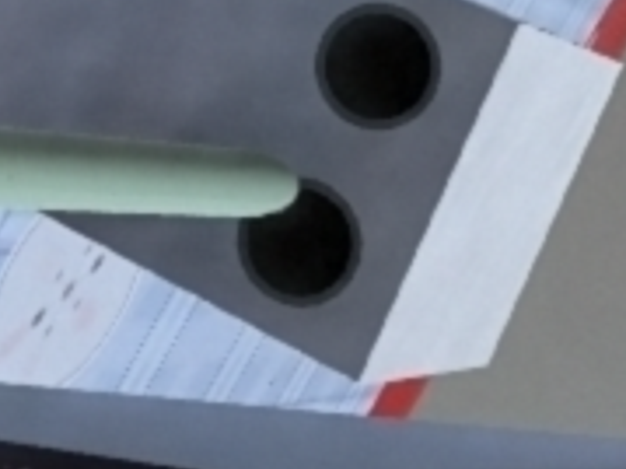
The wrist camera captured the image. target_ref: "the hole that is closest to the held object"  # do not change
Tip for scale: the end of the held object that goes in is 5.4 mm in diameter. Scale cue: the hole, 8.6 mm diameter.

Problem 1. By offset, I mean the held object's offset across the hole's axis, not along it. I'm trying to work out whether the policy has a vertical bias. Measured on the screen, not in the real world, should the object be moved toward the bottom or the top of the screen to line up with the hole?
Bottom
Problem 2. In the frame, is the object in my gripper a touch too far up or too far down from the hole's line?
up
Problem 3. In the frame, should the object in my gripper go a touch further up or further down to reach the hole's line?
down
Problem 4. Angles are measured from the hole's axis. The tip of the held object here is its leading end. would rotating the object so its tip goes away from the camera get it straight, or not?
yes
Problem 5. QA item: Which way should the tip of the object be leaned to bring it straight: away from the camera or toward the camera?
The tip should be leaned 18° away from the camera.
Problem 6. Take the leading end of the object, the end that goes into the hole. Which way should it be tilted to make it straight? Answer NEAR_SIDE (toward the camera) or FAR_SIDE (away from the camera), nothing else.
FAR_SIDE
